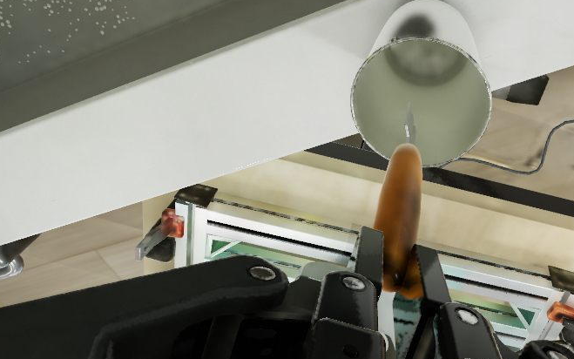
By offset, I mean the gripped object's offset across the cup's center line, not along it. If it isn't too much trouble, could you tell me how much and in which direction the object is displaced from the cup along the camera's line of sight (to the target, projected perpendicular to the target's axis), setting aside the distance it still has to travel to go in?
4.6 mm away from the camera
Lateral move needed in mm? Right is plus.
3.3 mm
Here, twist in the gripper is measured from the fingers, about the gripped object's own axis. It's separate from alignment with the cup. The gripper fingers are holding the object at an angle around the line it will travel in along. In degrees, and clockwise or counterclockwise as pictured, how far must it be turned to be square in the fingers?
29.5 degrees, clockwise
